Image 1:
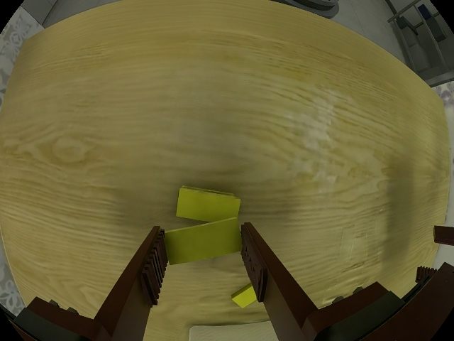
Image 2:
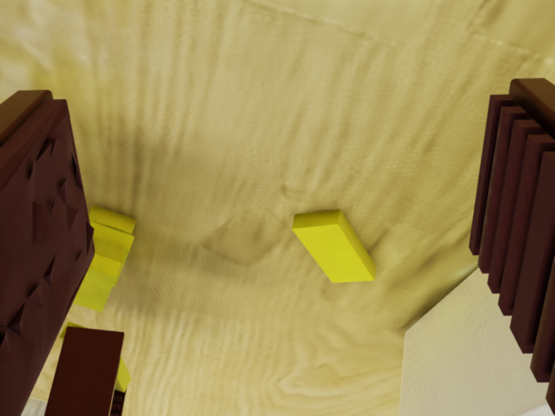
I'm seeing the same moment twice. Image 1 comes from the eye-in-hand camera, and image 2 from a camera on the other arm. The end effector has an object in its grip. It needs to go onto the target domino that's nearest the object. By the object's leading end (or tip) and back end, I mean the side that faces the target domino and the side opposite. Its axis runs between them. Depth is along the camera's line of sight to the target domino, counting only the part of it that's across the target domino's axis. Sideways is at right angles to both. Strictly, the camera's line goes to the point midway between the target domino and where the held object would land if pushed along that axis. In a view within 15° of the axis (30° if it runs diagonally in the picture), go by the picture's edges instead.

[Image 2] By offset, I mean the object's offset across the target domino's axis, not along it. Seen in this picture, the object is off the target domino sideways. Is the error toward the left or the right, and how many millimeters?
Toward the right, 15.5 mm

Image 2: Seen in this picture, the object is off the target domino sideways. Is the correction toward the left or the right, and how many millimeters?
Toward the left, 15.5 mm

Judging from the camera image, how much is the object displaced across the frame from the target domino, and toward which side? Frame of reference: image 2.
15.5 mm toward the right

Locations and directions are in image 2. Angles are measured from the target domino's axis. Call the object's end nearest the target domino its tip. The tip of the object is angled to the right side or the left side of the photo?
It is angled to the right side.

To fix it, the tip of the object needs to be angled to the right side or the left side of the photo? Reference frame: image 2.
It needs to be angled to the left side.

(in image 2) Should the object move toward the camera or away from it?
toward
